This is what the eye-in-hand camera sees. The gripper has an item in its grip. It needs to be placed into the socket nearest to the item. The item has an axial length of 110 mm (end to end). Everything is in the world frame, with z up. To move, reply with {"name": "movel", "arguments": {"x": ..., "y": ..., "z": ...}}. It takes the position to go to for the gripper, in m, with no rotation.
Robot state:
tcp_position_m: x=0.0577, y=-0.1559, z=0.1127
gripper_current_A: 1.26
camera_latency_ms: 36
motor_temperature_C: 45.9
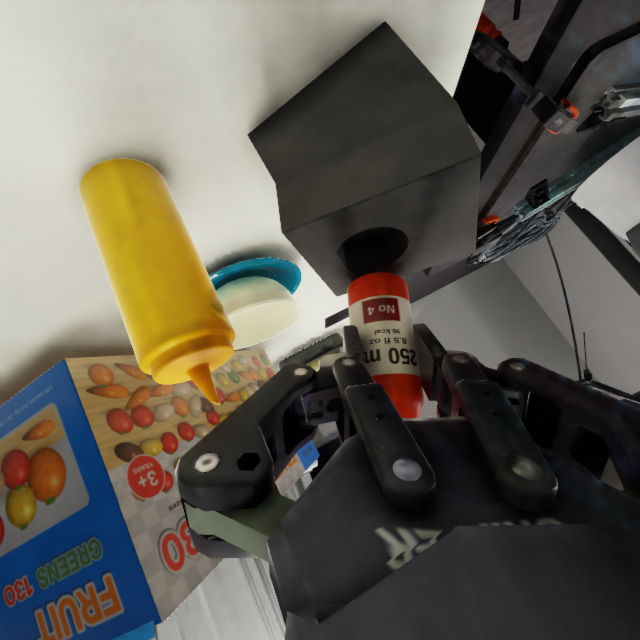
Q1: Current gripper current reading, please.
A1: 1.26 A
